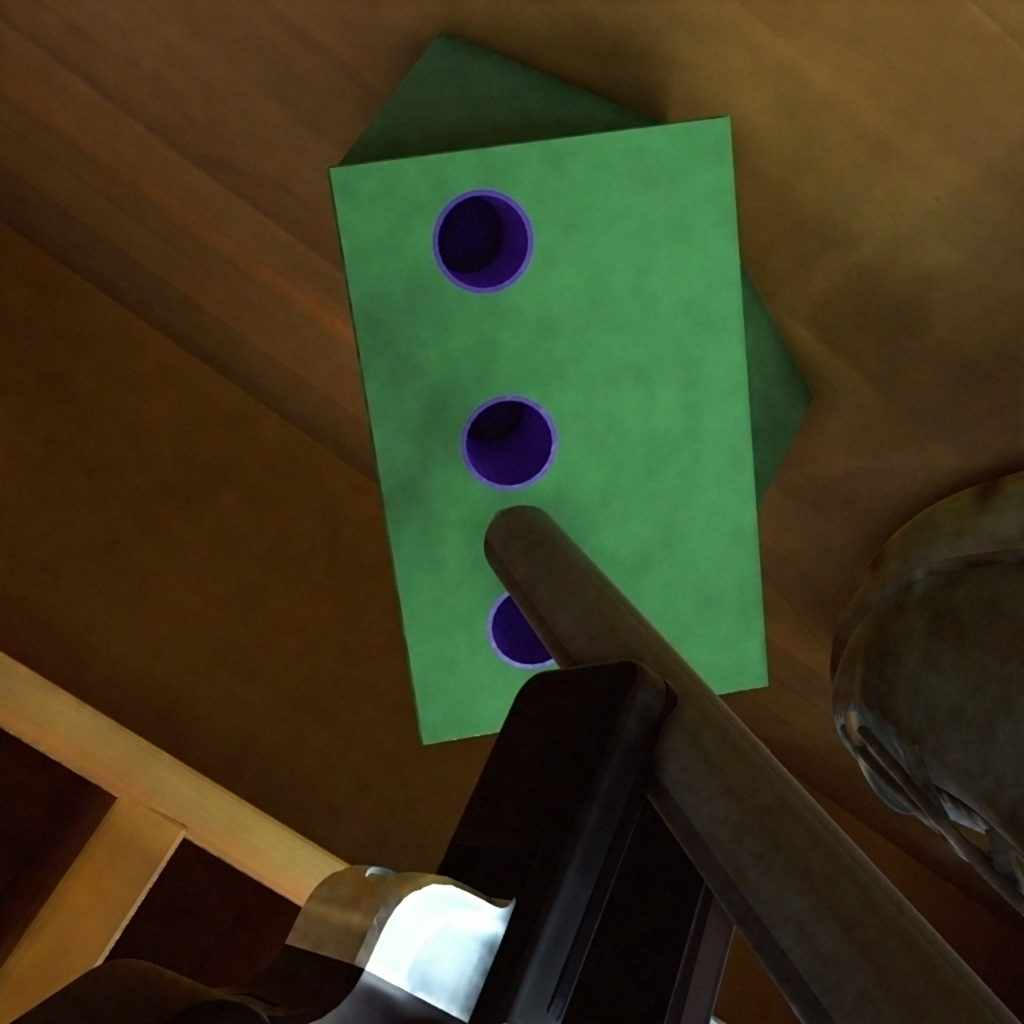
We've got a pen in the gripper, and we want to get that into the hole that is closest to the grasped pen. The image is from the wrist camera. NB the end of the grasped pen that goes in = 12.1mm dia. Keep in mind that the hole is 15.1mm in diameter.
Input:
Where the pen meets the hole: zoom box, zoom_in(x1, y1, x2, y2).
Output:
zoom_in(300, 380, 600, 680)
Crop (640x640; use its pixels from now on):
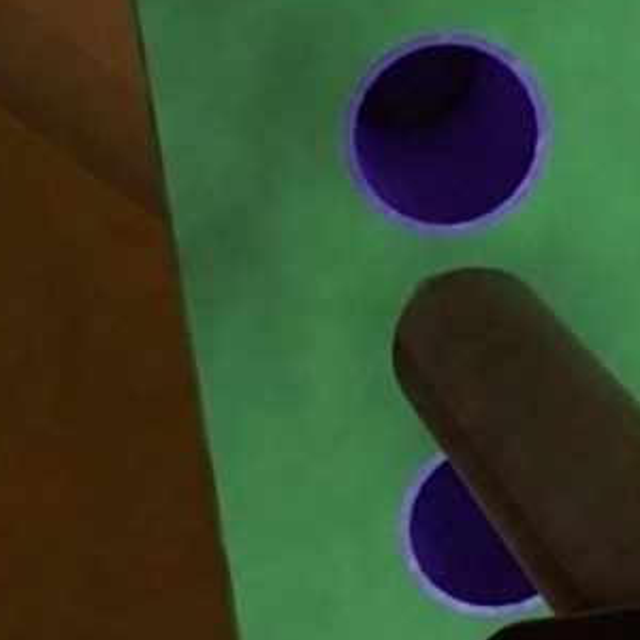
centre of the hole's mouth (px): (446, 135)
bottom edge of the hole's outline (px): (446, 225)
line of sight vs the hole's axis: 14.0°
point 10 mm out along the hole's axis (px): (461, 162)
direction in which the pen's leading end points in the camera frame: [-0.26, -0.31, 0.92]
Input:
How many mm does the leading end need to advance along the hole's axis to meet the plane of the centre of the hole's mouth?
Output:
Hard to tell when looking along the axis: probably 3 to 24 mm. A look from the side would help.
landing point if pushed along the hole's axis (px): (409, 241)
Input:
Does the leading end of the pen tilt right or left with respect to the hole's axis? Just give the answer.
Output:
left
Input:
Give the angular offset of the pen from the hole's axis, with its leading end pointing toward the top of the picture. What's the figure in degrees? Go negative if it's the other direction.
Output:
2.8
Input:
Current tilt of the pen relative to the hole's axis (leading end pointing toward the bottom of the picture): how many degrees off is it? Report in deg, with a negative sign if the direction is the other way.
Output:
-2.8
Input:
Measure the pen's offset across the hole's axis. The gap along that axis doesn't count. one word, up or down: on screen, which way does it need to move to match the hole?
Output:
up
